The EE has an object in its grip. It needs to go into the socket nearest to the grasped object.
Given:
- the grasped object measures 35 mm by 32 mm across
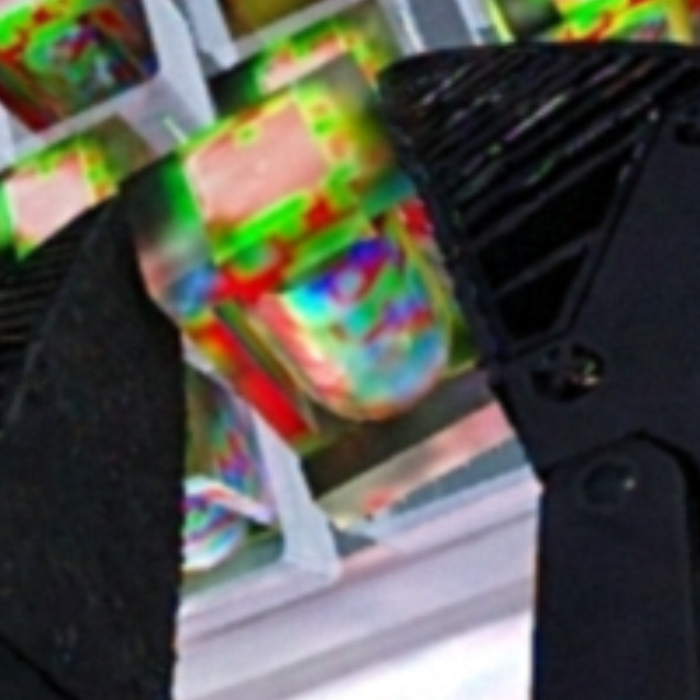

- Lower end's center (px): (410, 394)
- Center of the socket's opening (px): (419, 374)
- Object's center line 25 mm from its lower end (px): (345, 299)
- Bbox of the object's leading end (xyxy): [302, 279, 534, 522]
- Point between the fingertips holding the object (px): (270, 157)
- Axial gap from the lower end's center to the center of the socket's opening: 1.28 cm
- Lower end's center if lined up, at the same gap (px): (397, 349)
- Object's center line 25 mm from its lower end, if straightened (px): (357, 339)
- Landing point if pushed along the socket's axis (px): (432, 416)
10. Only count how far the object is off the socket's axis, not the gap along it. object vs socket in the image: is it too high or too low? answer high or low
low
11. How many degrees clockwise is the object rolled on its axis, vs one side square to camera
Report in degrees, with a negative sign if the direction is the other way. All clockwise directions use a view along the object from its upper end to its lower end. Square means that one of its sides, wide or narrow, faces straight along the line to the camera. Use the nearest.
7.0
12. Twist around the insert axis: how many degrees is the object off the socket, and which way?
8.5°, counterclockwise
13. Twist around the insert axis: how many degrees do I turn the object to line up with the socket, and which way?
8.5°, clockwise
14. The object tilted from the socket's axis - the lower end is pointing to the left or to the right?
Right
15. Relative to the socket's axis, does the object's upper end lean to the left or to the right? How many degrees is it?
4.4° left
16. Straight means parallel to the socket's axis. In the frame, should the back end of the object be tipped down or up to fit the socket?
down
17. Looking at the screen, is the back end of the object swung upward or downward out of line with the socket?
upward
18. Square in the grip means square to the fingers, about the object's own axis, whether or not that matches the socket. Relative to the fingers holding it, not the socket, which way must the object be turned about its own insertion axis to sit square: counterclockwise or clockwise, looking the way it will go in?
Clockwise
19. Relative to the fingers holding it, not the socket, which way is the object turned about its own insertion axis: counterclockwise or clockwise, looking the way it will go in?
Counterclockwise
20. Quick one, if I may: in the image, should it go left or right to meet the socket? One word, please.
left
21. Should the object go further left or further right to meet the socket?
left
